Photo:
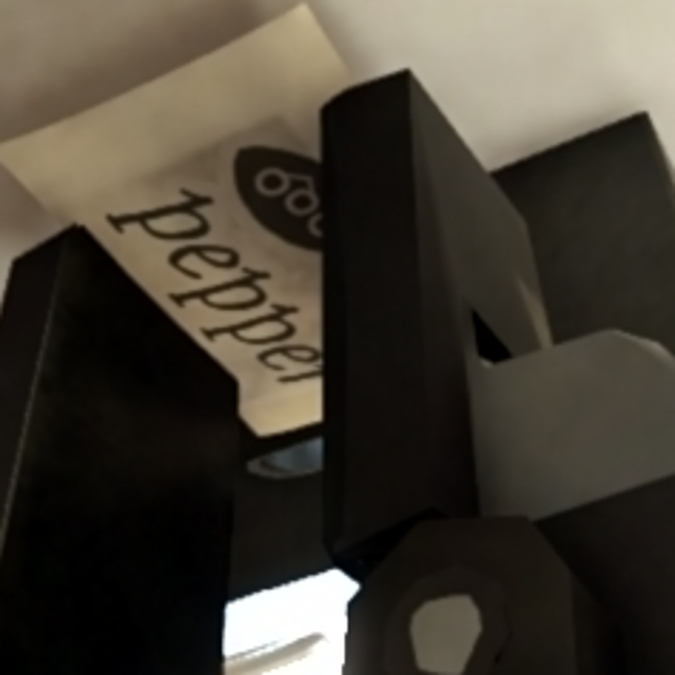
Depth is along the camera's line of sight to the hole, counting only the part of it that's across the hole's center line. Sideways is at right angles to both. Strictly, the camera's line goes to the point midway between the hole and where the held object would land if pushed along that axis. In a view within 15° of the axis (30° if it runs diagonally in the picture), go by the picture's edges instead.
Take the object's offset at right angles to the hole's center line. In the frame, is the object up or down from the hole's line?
It's up from the line in the frame.
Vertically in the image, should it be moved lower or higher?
Lower
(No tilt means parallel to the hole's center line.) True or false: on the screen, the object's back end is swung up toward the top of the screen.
True
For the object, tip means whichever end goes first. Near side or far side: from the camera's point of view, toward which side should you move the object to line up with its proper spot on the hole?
Far side
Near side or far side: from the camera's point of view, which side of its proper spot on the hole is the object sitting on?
Near side
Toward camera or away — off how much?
3 mm toward the camera.
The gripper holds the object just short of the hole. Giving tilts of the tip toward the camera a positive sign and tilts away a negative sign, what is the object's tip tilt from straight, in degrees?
+17°
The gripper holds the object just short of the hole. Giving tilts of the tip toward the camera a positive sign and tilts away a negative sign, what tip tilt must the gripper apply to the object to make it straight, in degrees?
-17°
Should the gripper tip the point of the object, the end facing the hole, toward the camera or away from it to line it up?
Away from it
